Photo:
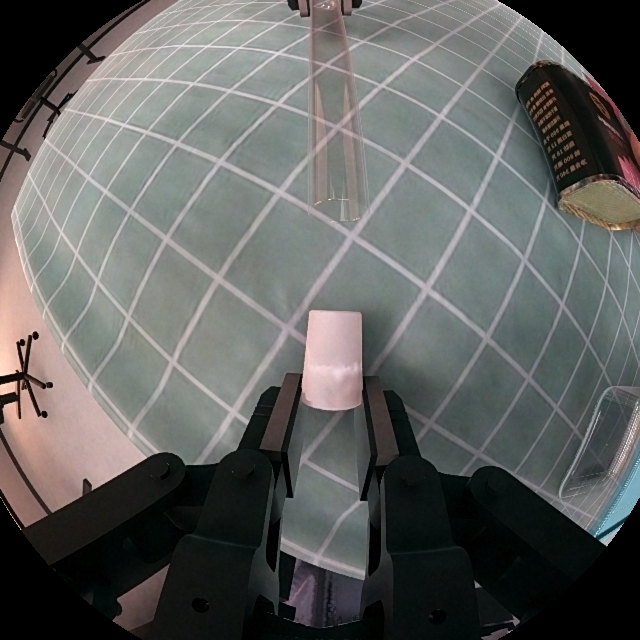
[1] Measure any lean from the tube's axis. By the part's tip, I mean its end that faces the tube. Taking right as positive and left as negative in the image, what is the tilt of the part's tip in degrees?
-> 3°
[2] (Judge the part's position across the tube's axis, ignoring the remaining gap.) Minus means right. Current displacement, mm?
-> 1.8 mm
